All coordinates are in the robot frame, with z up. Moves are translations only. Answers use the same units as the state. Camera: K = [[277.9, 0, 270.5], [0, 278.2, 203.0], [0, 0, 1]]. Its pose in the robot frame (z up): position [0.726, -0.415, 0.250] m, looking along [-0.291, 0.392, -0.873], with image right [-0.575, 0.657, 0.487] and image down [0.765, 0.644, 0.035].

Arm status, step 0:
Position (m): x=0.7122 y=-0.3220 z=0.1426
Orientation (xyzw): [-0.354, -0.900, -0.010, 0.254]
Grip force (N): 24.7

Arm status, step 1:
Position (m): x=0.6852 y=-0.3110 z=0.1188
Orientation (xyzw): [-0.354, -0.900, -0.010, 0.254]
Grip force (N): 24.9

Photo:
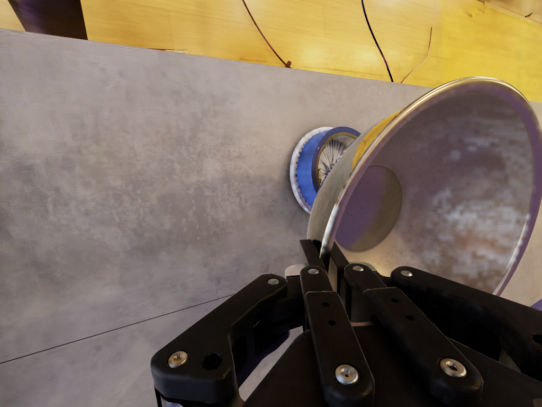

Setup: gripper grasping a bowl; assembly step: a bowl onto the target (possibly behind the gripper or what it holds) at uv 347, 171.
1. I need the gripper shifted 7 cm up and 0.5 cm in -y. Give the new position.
x=0.6852 y=-0.3160 z=0.1888
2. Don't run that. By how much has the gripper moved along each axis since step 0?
x=-0.0270 y=0.0110 z=-0.0238
